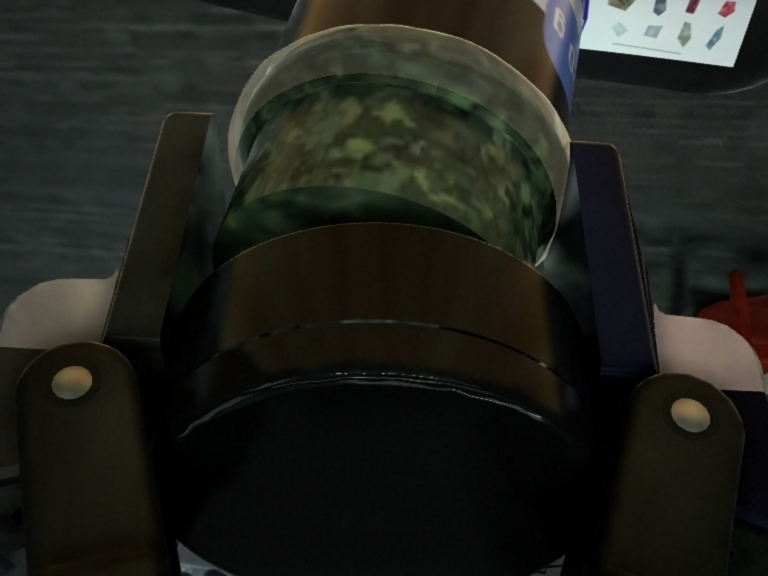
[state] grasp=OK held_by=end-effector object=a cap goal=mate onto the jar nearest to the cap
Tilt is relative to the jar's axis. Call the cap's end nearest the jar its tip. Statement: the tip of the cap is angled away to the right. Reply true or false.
false

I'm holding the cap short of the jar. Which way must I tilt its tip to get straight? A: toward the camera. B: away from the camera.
A
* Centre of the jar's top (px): (367, 297)
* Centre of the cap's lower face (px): (378, 368)
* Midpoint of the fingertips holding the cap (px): (389, 165)
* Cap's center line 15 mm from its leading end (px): (375, 474)
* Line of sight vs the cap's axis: 52 degrees
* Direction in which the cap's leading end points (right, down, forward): [0.02, -0.74, 0.68]
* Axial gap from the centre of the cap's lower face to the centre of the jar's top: 9.8 mm
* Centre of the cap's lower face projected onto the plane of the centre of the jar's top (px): (394, 304)
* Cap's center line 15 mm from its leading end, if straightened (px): (351, 479)
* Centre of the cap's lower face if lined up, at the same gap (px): (349, 360)
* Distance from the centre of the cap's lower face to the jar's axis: 3.6 mm
